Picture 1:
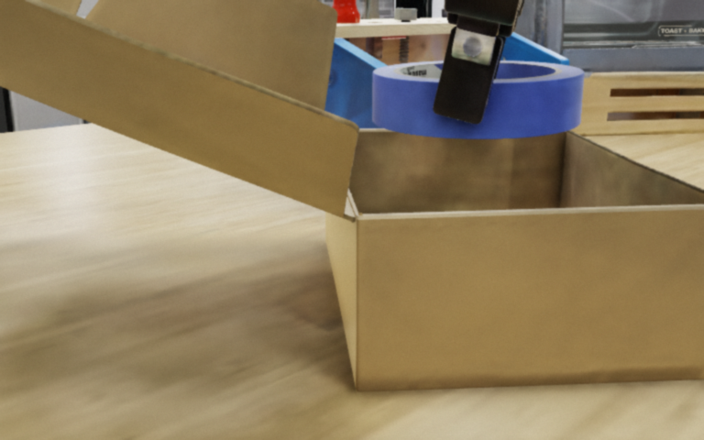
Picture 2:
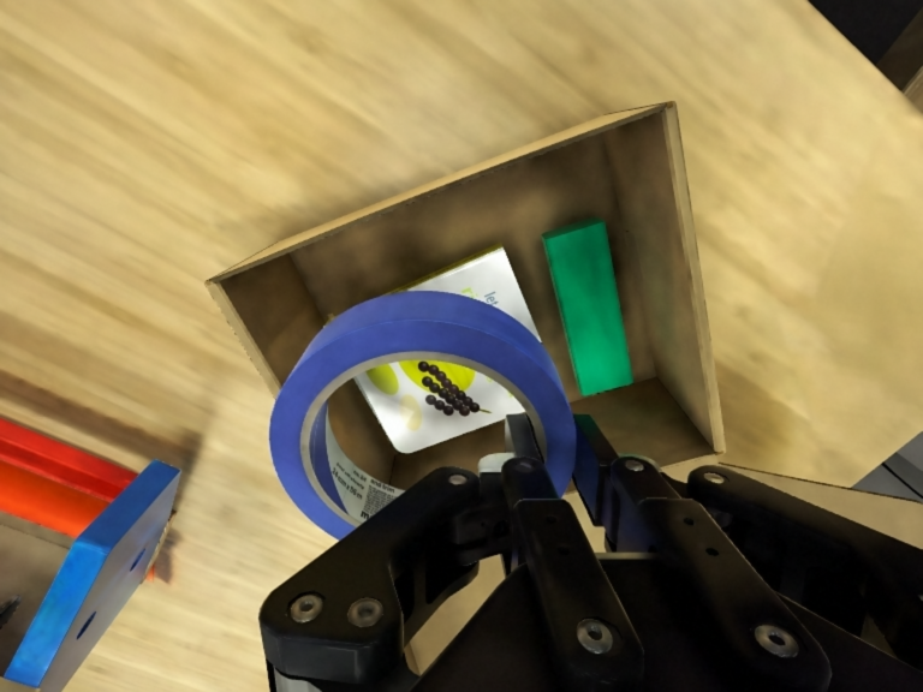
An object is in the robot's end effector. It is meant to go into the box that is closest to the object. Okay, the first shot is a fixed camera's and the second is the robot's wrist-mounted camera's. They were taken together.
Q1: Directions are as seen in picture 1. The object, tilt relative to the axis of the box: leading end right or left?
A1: right
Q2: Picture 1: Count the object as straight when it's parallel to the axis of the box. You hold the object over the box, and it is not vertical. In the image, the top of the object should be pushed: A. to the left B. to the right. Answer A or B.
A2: B
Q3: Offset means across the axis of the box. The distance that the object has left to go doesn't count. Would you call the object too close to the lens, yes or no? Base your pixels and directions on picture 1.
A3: No
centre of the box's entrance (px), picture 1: (483, 162)
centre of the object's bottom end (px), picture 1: (474, 119)
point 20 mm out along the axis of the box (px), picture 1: (486, 121)
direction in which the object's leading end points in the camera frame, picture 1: [0.02, 0.95, 0.30]
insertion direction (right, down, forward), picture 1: [-0.02, 0.95, 0.30]
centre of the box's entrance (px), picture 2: (489, 379)
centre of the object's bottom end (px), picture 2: (428, 417)
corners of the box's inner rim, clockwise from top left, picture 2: (214, 279), (657, 107), (718, 463), (381, 555)
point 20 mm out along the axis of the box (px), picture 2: (492, 405)
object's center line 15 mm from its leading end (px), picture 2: (426, 442)
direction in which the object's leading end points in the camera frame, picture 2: [0.00, -0.45, 0.89]
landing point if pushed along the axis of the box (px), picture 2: (431, 395)
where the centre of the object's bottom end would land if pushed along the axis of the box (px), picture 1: (472, 151)
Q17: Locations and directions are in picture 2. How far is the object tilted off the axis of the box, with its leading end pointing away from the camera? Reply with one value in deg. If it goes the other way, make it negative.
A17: -2
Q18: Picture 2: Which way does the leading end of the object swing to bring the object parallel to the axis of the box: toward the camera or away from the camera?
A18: away
